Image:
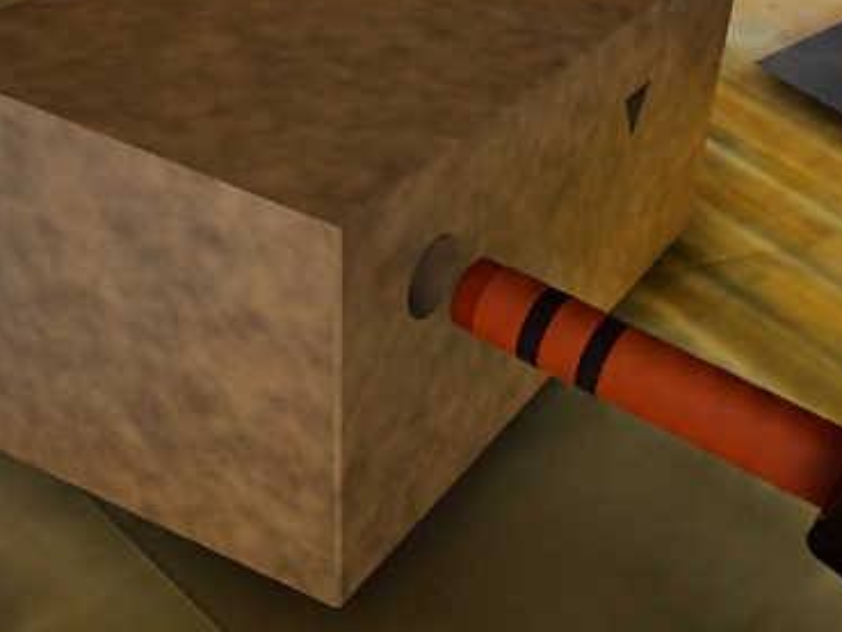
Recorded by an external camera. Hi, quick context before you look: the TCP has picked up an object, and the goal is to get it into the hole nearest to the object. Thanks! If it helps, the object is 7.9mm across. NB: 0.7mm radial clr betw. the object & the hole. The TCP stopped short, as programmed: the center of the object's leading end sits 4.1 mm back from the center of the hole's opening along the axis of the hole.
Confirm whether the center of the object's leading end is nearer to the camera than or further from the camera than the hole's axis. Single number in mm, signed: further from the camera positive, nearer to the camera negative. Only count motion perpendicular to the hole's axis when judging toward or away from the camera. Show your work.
Leading end at [468, 289], hole at [433, 276]
Gap along the axis ≈ 4.1 mm
Pushed straight in, it lands at [432, 275]
Its miss has a component of 1.4 px nearer to the camera
Scale that way ≈ 4.24 px/mm
Offset = 1.4 / 4.24 = 0.3 mm
So: -0.3

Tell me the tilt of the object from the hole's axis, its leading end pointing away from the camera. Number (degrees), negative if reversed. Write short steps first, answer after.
Leading end at [468, 289]
30 mm back along its center line: [737, 421]
If it were straight, that would be at [744, 399]
The difference has a component of 1.9 px further from the camera
At about 1.74 px/mm, that's 1.9 / 1.74 = 1.1 mm
Its tail end leans asin(1.1 / 30) = 2° that way, so its leading end points nearer to the camera
So: -2

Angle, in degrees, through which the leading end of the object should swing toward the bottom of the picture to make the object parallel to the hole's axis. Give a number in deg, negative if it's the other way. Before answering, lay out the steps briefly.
Leading end at [468, 289]
30 mm back along its center line: [737, 421]
If it were straight, that would be at [744, 399]
The difference has a component of 23.0 px toward the bottom of the picture
At about 10.54 px/mm, that's 23.0 / 10.54 = 2.2 mm
Its tail end leans asin(2.2 / 30) = 4° that way, so its leading end points toward the top of the picture
So: 4

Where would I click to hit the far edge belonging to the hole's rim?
[451, 283]

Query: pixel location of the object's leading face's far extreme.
[480, 294]

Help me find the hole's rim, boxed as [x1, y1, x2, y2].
[407, 232, 458, 319]

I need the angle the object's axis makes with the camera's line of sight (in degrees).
69

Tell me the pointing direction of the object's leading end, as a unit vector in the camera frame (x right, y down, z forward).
[-0.89, -0.43, 0.18]

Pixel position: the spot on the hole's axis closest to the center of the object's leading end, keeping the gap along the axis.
[469, 290]

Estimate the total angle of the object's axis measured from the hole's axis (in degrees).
5
